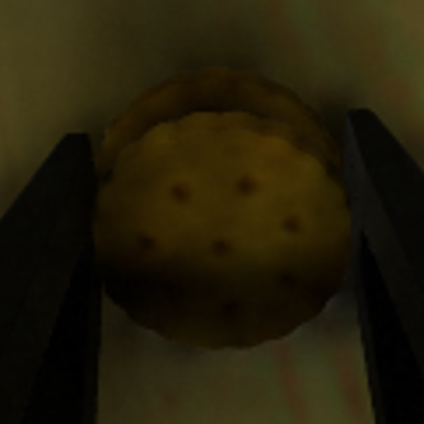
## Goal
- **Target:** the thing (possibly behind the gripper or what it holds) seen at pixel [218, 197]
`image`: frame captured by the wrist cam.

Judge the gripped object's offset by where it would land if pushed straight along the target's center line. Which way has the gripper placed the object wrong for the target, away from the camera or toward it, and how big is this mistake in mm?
Away from the camera, 2.6 mm.

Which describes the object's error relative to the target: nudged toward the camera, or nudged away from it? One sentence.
It's nudged away from the camera.

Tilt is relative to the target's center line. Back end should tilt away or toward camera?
toward

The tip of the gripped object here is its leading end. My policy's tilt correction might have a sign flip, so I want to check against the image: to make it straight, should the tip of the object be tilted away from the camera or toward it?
The tip should be tilted away from the camera.

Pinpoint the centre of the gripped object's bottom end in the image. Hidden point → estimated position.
[222, 225]

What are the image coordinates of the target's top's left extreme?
[91, 199]

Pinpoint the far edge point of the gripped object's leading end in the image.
[226, 330]

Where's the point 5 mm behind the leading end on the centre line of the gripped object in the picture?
[223, 244]

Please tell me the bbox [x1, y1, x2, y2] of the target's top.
[91, 78, 343, 305]

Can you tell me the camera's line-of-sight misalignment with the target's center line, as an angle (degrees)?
22

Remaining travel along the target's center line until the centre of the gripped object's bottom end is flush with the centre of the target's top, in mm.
3.7 mm

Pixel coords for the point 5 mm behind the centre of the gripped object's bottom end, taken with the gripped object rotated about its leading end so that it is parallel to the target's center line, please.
[223, 240]

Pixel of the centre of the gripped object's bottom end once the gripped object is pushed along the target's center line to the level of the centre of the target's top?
[222, 214]
